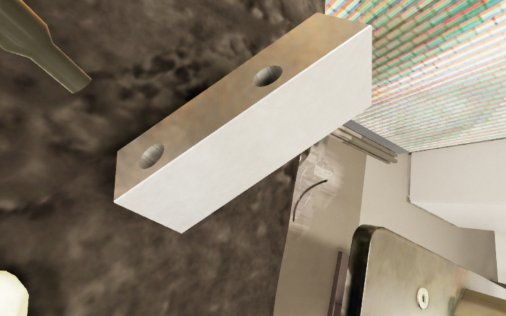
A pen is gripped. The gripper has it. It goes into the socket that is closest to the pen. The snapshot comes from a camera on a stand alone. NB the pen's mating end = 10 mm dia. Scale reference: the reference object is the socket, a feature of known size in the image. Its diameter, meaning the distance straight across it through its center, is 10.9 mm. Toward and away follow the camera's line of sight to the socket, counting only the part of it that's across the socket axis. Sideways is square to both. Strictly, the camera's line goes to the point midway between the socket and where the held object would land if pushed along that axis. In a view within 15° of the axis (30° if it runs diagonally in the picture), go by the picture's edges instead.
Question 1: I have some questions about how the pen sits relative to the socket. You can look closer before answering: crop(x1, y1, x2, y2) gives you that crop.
crop(0, 0, 240, 240)
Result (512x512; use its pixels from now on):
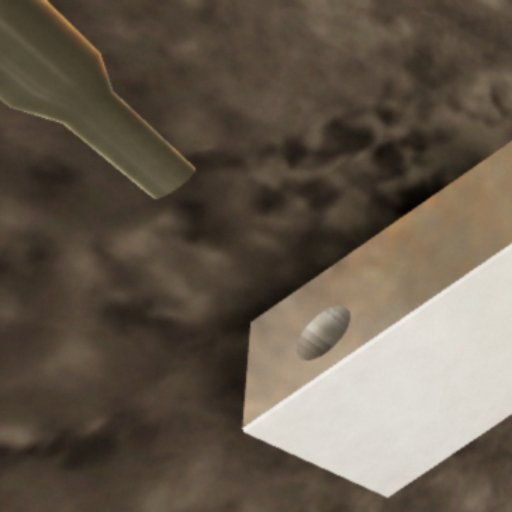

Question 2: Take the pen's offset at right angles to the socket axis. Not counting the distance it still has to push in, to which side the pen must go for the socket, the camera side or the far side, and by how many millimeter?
To the camera side, 2 mm.

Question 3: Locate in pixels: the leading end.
(174, 183)

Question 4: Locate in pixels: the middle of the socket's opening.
(323, 332)

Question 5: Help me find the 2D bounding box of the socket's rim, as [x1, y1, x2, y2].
[296, 305, 350, 360]

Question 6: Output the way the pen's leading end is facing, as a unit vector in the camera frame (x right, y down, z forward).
[0.35, 0.58, 0.73]

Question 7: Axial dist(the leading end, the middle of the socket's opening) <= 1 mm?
no

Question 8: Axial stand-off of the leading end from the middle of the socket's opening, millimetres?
27 mm

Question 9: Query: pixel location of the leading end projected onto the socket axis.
(153, 205)

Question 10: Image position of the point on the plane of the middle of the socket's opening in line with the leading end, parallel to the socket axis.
(334, 311)
